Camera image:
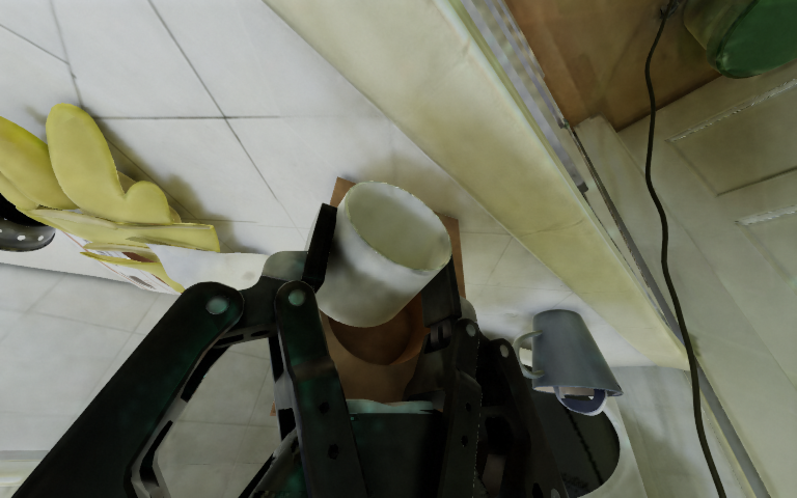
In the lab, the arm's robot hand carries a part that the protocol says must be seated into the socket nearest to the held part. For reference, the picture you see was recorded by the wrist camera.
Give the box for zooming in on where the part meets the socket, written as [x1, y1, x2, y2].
[220, 170, 530, 480]
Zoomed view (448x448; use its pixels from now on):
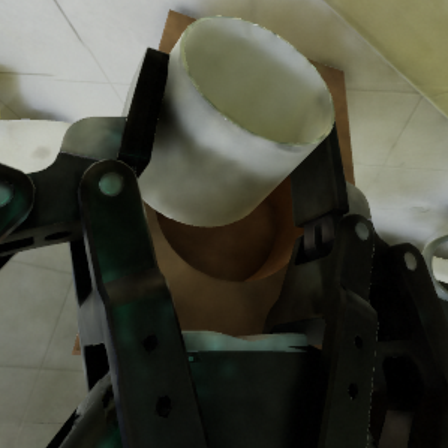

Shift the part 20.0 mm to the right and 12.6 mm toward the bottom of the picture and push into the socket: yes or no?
No. Swing the part's tail end 7° to the left and 7° toward the bottom of the picture, pivoting on its leading end. Then make that move, and push it straight in.
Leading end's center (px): [197, 158]
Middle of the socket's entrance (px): [237, 200]
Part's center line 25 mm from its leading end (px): [225, 125]
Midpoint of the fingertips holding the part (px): [236, 91]
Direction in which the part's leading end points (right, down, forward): [-0.50, 0.55, 0.67]
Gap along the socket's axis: 6.9 mm
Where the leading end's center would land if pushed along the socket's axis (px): [193, 164]
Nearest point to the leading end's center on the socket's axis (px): [243, 195]
